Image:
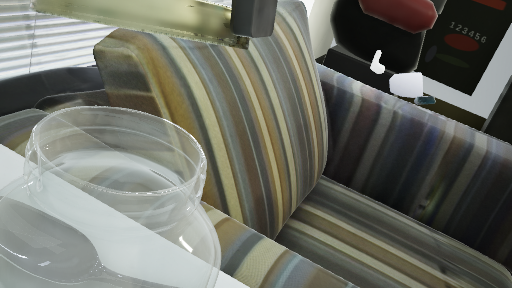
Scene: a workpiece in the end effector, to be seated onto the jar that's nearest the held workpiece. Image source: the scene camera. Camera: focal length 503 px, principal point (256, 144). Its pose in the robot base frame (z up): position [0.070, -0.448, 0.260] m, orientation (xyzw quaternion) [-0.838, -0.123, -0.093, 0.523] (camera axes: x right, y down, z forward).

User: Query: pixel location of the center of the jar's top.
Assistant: (124, 144)
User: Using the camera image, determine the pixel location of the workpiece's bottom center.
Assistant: (144, 31)
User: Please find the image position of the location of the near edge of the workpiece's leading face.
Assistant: (141, 31)
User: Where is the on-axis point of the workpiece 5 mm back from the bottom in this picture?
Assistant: (146, 14)
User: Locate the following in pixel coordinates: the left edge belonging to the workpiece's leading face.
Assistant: (30, 11)
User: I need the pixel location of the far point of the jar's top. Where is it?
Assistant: (131, 107)
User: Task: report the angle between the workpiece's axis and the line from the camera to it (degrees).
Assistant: 89.7°
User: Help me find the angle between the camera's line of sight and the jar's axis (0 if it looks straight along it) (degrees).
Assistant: 60.4°
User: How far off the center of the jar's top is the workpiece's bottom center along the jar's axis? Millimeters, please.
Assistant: 41 mm
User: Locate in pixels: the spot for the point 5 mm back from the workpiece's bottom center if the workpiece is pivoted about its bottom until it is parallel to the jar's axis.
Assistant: (147, 15)
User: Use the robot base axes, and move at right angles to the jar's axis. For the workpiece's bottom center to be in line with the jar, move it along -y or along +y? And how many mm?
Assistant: 0 mm
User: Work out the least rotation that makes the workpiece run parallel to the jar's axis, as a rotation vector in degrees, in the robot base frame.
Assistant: [15, 8, 0]
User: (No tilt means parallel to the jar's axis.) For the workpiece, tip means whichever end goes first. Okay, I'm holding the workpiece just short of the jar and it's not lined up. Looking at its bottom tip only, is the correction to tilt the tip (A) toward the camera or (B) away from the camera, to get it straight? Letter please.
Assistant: B
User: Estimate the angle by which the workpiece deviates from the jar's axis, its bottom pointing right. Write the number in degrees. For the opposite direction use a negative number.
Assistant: 3.6
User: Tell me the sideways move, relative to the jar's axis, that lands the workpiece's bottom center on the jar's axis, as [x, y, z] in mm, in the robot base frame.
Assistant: [0.9, -0.4, 0.0]
